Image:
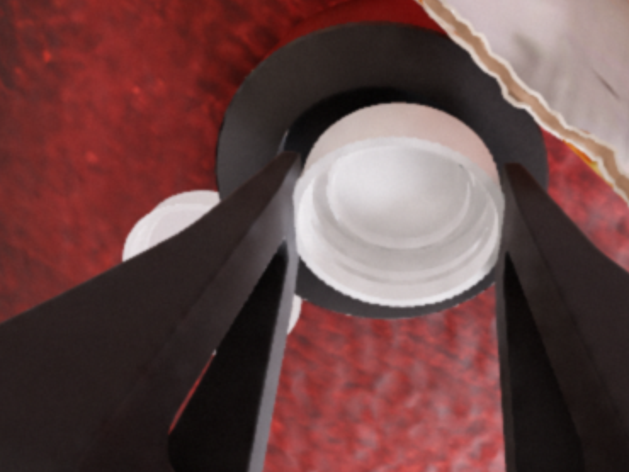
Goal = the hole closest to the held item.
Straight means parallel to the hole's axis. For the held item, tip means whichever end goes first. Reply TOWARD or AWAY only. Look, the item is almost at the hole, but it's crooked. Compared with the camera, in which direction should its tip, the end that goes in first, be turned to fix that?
AWAY
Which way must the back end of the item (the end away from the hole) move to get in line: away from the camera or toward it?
Toward it
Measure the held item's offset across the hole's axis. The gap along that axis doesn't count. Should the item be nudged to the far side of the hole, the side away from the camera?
Yes
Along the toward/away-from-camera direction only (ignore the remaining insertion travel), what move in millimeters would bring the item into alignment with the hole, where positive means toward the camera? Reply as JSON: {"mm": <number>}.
{"mm": -2.9}
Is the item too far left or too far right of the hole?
right
